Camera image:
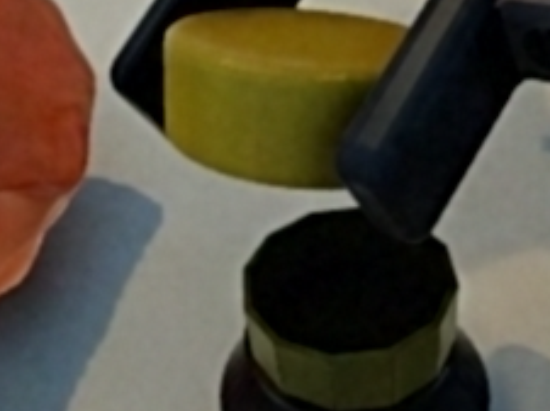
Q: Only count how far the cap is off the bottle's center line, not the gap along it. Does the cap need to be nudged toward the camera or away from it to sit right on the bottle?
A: Toward it

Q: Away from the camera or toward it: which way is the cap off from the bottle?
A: away

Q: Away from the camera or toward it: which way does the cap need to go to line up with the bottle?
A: toward

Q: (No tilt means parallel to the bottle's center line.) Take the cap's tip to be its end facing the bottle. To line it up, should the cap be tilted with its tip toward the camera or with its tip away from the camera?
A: Tilt it 15.0° with its tip away from the camera.

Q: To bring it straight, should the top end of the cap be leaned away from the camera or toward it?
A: Lean it 15.0 degrees toward the camera.

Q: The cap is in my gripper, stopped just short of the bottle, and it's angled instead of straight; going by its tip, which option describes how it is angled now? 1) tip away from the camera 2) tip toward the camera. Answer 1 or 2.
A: 2

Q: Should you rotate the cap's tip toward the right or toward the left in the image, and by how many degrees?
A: Toward the right, 9.3°

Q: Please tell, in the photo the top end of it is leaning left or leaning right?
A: right

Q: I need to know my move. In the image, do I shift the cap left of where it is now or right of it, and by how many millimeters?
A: Right of it, 5.4 mm
